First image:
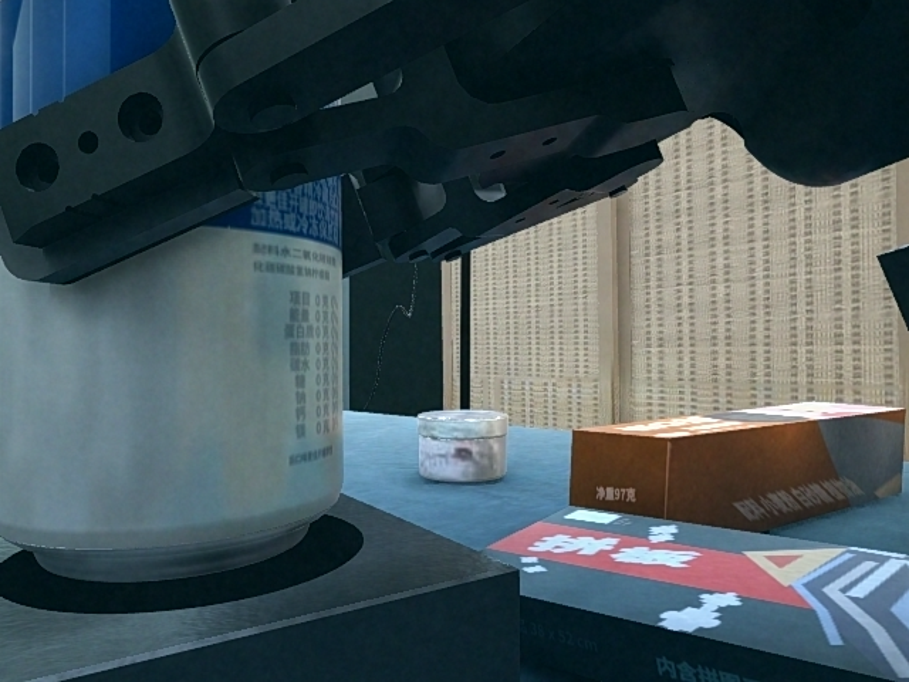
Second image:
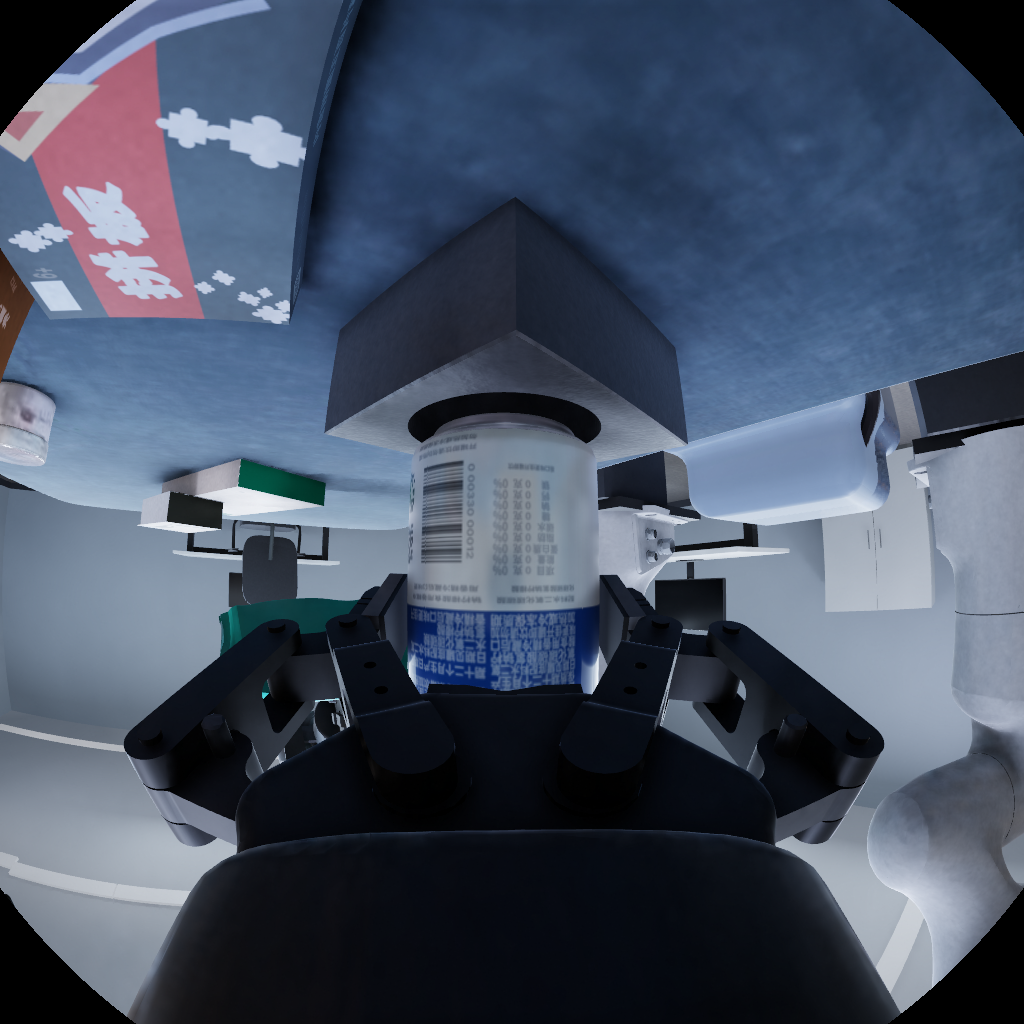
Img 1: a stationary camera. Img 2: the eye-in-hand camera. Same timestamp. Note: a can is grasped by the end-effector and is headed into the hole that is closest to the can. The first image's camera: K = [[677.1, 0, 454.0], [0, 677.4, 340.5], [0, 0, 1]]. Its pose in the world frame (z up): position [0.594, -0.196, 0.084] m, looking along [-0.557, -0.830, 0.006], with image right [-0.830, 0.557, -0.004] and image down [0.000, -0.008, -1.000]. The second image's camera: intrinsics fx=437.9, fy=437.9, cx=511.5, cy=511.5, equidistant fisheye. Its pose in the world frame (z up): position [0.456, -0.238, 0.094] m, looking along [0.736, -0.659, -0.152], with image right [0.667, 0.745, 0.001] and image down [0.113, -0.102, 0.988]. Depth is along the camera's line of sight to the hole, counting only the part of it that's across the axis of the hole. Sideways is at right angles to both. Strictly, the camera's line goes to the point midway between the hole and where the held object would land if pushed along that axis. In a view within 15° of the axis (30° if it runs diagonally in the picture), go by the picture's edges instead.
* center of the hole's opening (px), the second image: (504, 431)
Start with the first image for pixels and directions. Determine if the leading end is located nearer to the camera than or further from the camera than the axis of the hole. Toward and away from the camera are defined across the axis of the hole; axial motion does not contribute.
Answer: further
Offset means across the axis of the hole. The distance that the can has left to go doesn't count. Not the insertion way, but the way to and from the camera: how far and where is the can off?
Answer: 1 mm too far from the camera
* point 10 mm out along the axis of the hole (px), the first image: (193, 496)
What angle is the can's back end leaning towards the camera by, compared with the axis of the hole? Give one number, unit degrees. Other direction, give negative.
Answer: 0
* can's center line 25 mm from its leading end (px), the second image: (503, 506)
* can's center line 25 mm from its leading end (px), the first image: (180, 415)
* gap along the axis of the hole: 1 mm
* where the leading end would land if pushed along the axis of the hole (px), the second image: (504, 434)
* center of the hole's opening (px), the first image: (193, 547)
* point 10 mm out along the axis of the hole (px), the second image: (504, 459)
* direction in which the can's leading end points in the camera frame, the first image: [0.01, 1.00, -0.01]
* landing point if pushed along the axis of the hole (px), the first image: (181, 546)
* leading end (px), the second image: (504, 436)
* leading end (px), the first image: (181, 541)
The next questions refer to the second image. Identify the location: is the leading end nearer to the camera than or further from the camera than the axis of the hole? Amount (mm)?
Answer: 3 mm further
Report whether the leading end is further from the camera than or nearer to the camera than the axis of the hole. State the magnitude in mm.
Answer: 3 mm further
